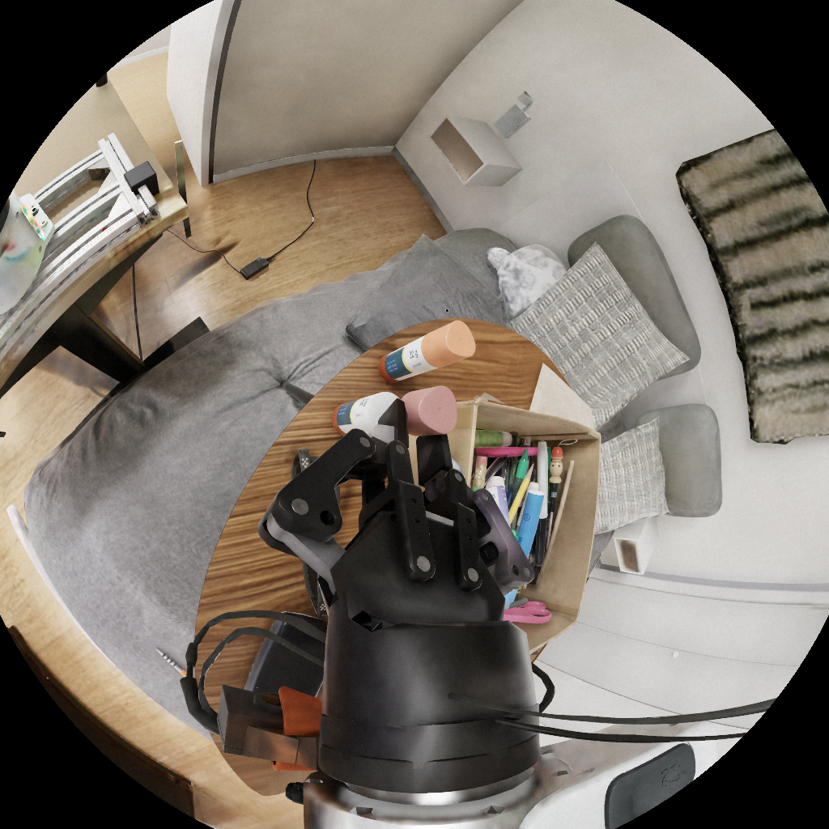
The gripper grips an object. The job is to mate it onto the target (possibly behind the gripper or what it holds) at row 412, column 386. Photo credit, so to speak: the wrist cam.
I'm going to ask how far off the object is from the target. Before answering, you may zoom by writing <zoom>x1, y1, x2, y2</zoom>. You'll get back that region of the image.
<zoom>330, 350, 470, 490</zoom>
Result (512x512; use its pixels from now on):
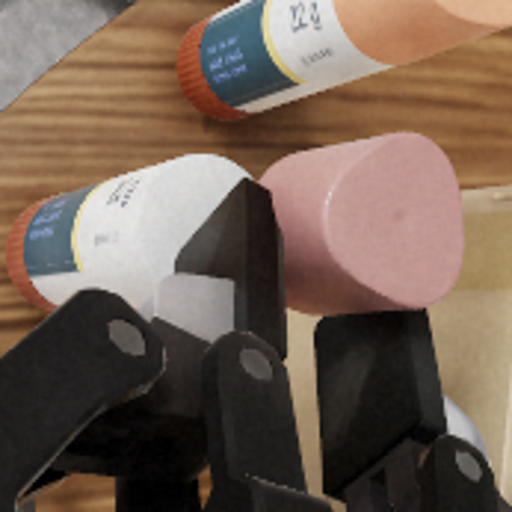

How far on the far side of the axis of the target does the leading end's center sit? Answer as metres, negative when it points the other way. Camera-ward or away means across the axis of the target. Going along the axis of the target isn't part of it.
0.011

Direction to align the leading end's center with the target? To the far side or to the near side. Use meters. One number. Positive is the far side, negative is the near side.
-0.011

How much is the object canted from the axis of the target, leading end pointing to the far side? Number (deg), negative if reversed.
0

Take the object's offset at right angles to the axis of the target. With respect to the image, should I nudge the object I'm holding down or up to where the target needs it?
up

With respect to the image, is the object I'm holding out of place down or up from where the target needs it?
down
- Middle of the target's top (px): (207, 229)
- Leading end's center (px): (316, 233)
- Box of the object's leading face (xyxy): [244, 151, 384, 315]
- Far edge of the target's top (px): (272, 219)
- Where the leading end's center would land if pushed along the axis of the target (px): (261, 241)
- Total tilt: 0°
